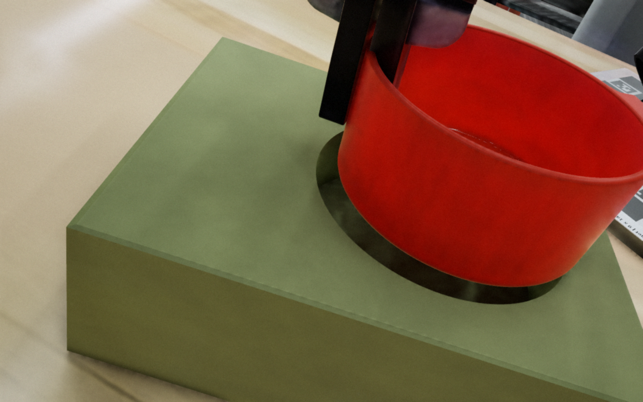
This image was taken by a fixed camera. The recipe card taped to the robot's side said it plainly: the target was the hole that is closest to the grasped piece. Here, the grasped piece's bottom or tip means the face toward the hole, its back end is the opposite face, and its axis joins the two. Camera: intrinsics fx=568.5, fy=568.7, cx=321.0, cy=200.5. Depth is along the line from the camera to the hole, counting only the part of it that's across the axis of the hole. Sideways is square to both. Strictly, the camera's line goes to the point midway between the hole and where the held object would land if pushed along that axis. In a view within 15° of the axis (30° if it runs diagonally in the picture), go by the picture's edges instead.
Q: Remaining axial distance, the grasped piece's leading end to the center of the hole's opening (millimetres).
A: 1 mm

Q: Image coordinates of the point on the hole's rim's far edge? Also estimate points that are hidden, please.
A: (472, 146)

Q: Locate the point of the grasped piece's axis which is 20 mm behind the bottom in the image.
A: (486, 136)

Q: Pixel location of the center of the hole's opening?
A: (442, 199)

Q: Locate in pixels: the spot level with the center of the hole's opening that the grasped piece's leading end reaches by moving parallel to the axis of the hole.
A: (454, 198)

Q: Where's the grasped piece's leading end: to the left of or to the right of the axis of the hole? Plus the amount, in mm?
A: 3 mm right

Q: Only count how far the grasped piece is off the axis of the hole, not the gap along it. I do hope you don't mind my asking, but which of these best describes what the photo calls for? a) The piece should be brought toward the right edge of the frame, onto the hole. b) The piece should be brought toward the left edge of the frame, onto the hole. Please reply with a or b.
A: b

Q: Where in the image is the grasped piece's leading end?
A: (456, 195)

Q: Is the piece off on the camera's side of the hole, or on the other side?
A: the other side

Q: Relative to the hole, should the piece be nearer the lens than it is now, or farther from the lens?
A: Nearer

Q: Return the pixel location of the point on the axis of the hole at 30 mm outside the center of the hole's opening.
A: (491, 108)

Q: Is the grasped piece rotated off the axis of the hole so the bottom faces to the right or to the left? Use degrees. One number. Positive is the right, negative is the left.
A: 1.3

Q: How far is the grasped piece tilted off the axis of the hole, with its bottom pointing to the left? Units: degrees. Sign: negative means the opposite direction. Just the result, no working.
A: -1.3

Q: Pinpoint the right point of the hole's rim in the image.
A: (566, 264)

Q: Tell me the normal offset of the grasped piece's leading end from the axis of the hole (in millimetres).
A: 4
